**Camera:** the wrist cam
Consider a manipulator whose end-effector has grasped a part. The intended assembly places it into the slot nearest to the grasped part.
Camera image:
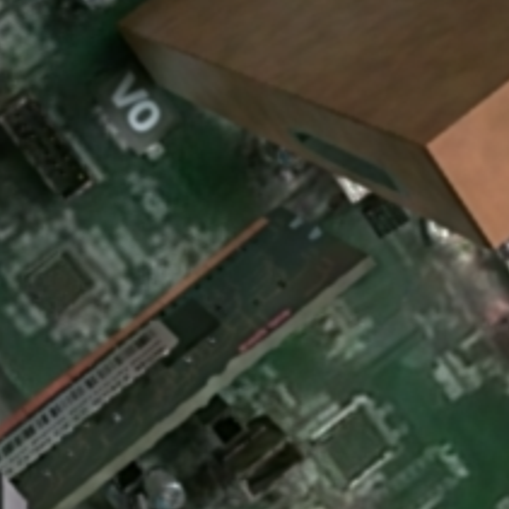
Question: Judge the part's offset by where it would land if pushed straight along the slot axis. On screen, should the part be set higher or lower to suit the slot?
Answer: higher
